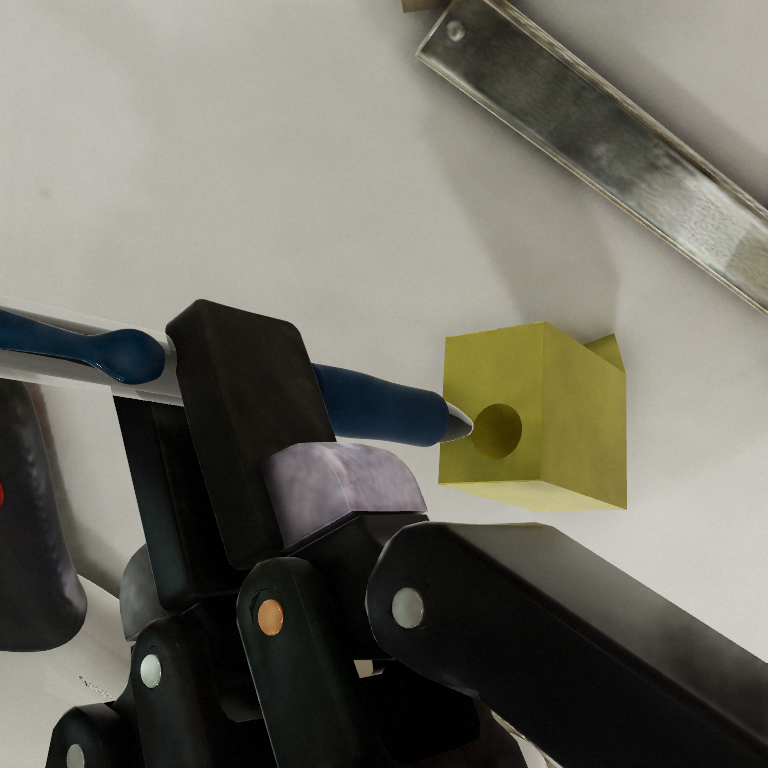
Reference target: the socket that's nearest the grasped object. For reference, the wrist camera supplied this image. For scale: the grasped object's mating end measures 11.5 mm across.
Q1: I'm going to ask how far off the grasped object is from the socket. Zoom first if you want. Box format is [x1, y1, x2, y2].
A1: [350, 290, 590, 530]
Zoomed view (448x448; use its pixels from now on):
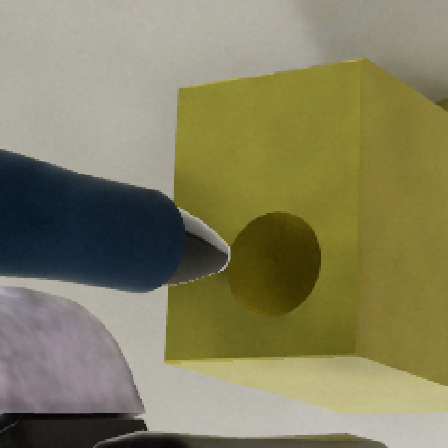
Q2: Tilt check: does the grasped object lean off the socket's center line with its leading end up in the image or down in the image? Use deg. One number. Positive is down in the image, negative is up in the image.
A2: -5
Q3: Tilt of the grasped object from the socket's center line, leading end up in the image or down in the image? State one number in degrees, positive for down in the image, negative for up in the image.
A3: -5
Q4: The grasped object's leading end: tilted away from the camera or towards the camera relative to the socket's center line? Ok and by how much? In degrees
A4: away, 3 degrees
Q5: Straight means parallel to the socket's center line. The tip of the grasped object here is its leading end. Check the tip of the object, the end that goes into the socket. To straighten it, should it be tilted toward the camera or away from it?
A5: Toward the camera
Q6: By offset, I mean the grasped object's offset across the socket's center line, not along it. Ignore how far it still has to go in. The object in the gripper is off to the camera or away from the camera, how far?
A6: Away from the camera, 7 mm.
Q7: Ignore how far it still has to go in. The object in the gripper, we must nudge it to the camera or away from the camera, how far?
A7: To the camera, 7 mm.
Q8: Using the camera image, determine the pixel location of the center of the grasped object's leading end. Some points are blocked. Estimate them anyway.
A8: (216, 255)
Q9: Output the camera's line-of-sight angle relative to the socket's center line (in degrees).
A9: 32 degrees
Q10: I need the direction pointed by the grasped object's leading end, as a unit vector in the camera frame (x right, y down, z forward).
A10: [0.59, 0.14, 0.79]
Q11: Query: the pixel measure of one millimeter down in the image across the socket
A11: 8.8
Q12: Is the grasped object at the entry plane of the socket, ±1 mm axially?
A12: yes
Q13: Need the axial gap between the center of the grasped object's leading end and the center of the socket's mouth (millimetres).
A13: 1 mm
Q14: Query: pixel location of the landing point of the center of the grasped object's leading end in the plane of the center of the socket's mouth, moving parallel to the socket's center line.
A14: (220, 257)
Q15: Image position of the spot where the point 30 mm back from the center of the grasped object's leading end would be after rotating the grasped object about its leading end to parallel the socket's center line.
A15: (60, 194)
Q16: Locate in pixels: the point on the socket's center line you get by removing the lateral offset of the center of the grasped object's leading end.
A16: (269, 262)
